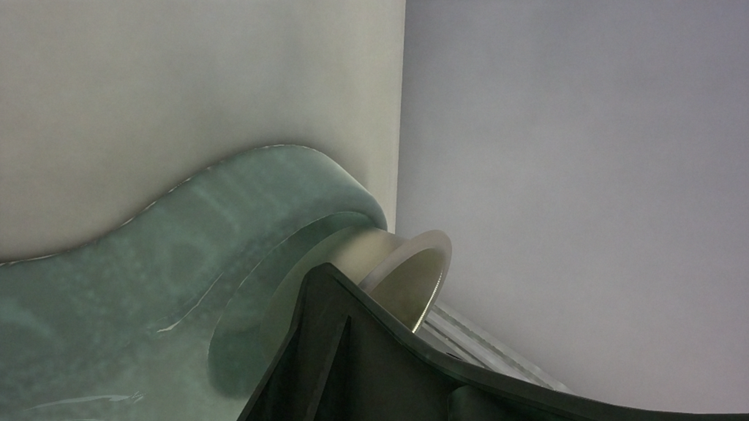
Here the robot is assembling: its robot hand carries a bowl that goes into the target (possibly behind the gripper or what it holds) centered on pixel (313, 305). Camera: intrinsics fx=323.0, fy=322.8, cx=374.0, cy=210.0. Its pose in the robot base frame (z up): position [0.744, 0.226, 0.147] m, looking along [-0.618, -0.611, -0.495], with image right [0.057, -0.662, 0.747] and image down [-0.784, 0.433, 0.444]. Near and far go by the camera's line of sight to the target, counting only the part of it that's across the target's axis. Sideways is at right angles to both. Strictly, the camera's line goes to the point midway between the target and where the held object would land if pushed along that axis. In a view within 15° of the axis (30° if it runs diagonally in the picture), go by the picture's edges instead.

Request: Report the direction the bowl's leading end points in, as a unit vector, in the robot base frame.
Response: [0.03, -0.01, -1.00]
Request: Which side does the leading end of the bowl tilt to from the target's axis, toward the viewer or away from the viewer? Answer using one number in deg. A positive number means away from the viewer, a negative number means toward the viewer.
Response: -1
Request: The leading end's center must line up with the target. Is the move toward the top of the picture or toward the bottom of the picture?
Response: Down
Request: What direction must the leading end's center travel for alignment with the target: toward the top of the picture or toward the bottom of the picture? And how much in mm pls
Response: 11.4 mm down
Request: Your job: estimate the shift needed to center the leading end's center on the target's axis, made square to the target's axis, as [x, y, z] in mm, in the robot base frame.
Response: [-5.4, 10.1, 0.0]
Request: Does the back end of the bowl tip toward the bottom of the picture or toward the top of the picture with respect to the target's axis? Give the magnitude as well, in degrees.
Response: 1 degree down
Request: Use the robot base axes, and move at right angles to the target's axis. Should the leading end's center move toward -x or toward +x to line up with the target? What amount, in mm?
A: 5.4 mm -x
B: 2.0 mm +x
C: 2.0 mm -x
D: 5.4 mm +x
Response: A
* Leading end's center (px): [328, 291]
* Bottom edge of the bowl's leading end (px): [270, 357]
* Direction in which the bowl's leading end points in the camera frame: [-0.74, -0.47, 0.49]
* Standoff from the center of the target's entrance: 2.3 mm
